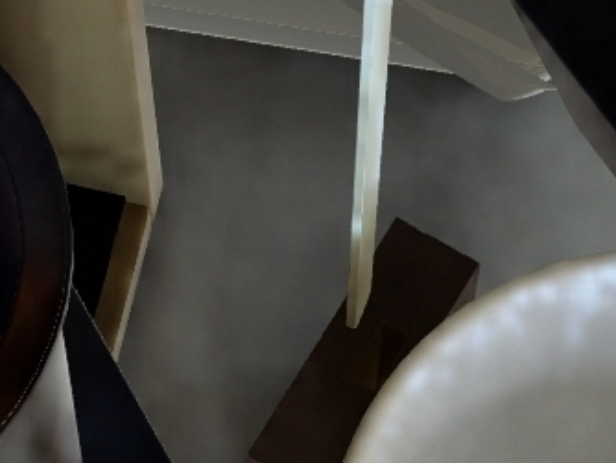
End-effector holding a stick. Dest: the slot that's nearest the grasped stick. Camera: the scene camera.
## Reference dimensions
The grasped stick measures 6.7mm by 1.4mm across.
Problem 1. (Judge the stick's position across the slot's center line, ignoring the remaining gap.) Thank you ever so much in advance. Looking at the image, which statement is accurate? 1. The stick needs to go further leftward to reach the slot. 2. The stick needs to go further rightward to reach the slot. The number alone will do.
2
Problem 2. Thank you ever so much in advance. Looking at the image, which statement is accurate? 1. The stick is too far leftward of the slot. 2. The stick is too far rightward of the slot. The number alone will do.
1
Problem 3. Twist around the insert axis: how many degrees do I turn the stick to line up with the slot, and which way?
10.0°, clockwise
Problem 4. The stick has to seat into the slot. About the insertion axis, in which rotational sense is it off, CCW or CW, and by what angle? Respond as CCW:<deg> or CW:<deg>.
CCW:10.0
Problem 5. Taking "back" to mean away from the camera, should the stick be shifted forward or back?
forward
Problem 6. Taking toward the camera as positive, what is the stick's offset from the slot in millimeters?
-4 mm
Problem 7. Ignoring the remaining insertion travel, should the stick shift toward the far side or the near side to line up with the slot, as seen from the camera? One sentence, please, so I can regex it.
It should shift toward the near side.
